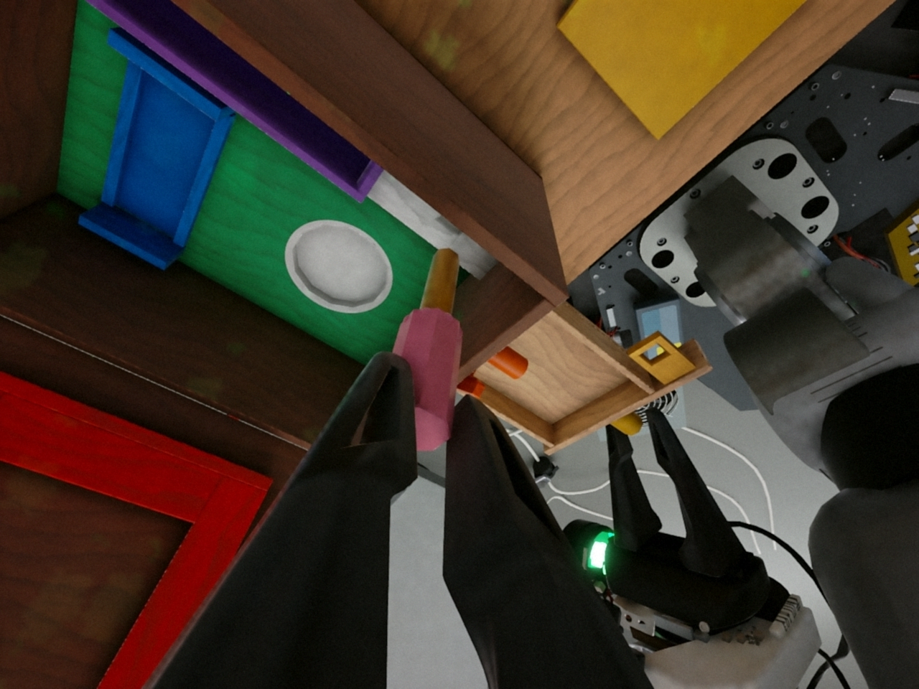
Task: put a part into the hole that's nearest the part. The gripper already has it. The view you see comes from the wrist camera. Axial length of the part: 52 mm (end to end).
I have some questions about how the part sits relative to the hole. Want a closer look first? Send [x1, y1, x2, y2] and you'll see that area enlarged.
[340, 130, 570, 360]
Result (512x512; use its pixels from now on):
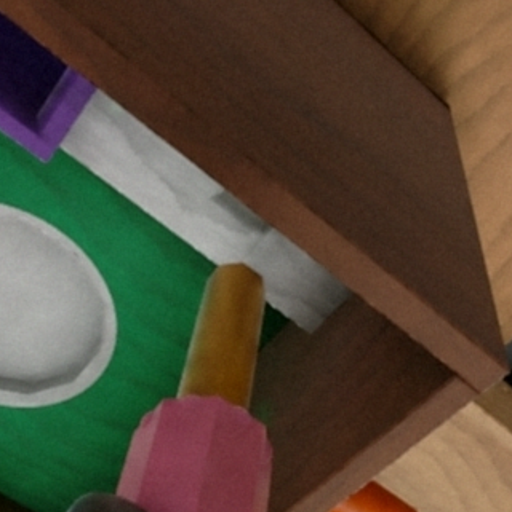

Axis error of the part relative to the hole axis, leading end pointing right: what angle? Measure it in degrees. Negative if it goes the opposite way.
1

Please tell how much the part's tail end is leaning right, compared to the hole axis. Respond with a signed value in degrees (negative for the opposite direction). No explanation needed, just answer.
-1

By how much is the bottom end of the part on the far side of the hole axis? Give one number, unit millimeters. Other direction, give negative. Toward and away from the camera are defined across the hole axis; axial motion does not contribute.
-3.5

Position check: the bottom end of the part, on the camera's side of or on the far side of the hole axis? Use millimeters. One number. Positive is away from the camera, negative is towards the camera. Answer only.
-3.5

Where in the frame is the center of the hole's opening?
(257, 194)

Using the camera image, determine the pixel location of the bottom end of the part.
(239, 274)

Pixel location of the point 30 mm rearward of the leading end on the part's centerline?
(203, 452)

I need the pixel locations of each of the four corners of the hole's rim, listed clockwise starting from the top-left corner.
(252, 151), (300, 191), (261, 234), (214, 197)

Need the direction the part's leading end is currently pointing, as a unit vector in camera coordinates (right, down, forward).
[0.08, -0.67, 0.74]

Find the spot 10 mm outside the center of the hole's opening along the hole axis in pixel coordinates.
(251, 229)

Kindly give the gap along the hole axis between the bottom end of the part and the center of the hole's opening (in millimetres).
27.6 mm

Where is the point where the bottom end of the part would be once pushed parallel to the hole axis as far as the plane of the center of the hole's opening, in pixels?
(257, 168)
